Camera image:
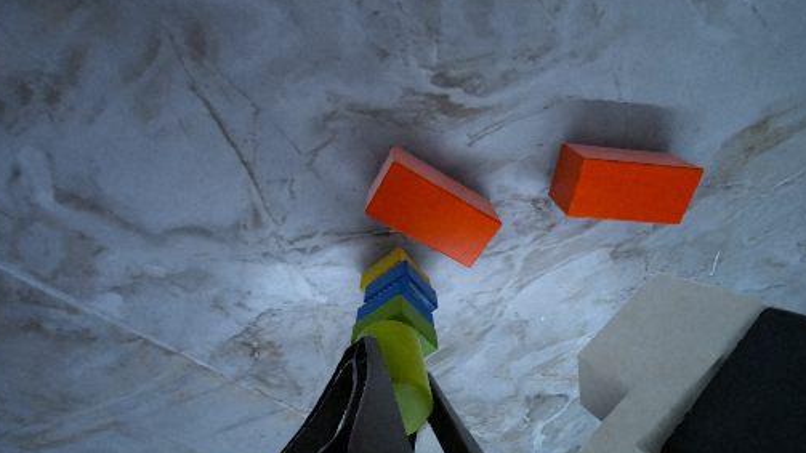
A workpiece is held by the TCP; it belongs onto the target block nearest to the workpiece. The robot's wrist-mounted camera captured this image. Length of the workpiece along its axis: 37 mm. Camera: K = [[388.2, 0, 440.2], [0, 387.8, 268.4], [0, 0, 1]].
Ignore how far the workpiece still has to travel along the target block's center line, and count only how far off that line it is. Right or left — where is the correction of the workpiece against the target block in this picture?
Right
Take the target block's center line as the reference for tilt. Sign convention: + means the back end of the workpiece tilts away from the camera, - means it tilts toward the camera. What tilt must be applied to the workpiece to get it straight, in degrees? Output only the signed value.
+5
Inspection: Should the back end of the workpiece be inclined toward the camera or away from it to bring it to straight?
The back end should be inclined 5° away from the camera.
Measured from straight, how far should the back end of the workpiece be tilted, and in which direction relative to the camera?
5°, away from the camera
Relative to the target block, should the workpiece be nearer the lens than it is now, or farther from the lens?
Farther
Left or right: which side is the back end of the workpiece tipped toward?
Right
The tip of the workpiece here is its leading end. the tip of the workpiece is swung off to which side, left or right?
left
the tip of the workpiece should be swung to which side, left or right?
right
